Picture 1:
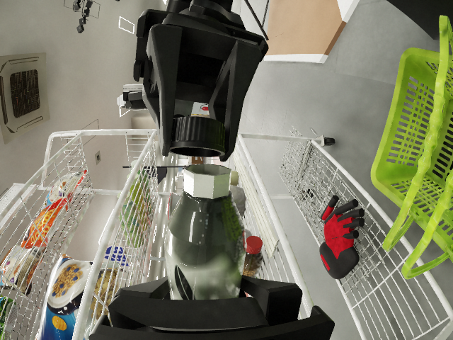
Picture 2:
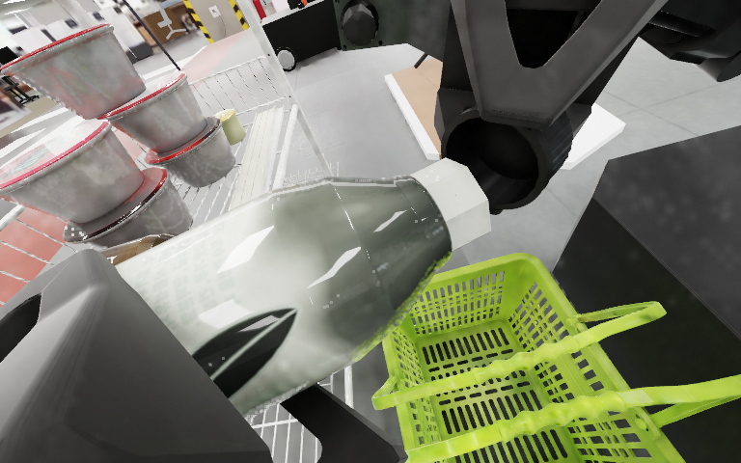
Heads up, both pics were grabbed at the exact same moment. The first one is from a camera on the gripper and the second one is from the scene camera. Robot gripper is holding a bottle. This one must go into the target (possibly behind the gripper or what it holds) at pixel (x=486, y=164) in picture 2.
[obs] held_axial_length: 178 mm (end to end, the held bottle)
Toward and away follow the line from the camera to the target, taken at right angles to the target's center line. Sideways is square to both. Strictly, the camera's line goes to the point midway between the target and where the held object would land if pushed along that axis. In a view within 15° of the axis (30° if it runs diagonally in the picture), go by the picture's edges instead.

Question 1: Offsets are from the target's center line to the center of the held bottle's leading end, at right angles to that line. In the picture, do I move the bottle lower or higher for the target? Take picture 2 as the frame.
Move it higher in the picture.

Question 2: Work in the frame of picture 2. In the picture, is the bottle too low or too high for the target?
It's too low in the picture.

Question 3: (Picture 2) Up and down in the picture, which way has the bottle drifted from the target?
Down

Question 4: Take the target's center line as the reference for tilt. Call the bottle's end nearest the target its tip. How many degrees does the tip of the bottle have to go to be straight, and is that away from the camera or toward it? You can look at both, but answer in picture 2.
12°, away from the camera

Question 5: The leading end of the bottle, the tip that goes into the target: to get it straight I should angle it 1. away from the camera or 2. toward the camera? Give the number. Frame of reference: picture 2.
1

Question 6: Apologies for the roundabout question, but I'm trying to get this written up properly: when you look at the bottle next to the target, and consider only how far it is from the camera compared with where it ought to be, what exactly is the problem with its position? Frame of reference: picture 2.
It's too far from the camera

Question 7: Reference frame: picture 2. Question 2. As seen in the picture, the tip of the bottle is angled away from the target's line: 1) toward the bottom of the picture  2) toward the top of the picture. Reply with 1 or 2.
1

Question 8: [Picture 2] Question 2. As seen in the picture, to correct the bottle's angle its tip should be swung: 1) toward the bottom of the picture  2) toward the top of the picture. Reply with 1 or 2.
2
